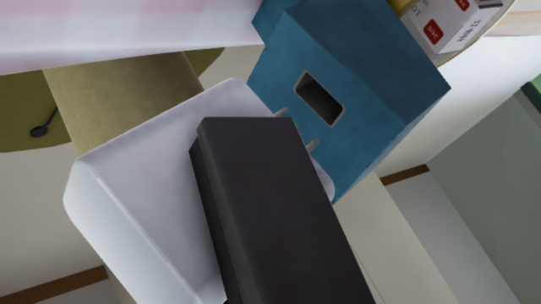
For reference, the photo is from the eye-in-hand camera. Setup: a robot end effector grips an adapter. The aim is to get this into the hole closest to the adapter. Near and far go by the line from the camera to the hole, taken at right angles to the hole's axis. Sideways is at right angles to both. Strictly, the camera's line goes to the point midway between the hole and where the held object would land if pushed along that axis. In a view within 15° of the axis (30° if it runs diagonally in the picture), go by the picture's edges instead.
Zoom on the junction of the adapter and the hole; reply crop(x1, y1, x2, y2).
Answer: crop(160, 0, 450, 290)
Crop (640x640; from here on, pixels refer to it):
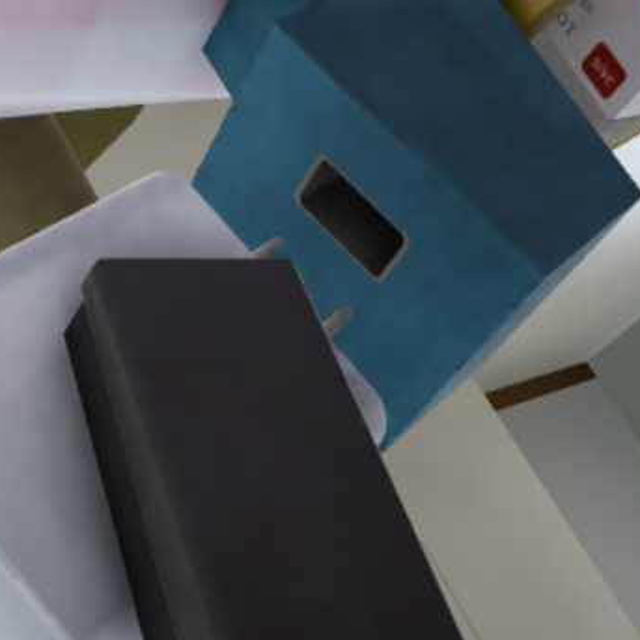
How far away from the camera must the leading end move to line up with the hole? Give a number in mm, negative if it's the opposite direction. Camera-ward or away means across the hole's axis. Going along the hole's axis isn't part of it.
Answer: +2
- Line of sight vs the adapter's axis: 45°
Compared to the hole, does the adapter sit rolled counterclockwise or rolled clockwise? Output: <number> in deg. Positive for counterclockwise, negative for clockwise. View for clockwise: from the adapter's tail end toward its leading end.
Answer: -1
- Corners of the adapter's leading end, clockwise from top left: (280, 231), (356, 309), (333, 338), (259, 263)
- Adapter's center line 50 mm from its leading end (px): (30, 474)
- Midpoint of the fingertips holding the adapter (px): (117, 396)
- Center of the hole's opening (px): (350, 219)
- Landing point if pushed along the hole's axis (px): (376, 241)
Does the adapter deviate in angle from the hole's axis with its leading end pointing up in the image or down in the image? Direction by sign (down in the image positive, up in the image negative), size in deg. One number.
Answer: -1
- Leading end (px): (306, 285)
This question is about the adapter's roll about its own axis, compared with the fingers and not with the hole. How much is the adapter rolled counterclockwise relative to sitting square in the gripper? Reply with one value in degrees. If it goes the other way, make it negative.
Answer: +3
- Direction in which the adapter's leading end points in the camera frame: [0.62, -0.43, 0.66]
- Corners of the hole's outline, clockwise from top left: (323, 157), (407, 239), (376, 279), (296, 200)
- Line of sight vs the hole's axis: 41°
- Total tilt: 1°
